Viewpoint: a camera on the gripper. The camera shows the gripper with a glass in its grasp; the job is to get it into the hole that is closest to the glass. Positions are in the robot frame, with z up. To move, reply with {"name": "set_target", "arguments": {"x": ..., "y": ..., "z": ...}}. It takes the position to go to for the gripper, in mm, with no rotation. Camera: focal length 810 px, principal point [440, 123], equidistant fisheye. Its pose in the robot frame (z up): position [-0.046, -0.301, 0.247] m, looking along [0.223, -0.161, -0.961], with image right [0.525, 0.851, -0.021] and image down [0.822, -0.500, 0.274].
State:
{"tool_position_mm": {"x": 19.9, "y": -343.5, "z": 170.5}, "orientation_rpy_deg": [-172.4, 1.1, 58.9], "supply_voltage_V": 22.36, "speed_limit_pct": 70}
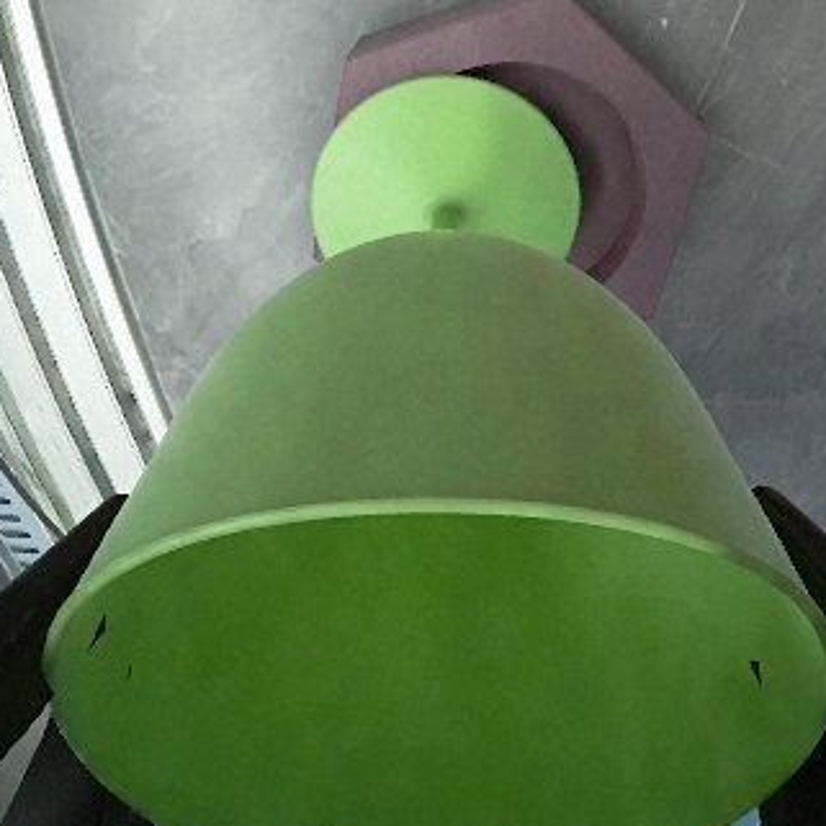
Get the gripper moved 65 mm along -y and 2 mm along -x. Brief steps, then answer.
Now at {"x": 19.9, "y": -343.5, "z": 170.5}
Move by {"x": -2.0, "y": -65.0, "z": 0.0}
x: 19.9 - 2.0 = 17.9
y: -343.5 - 65.0 = -408.5
z: 170.5 + 0.0 = 170.5
So: {"name": "set_target", "arguments": {"x": 17.9, "y": -408.5, "z": 170.5}}
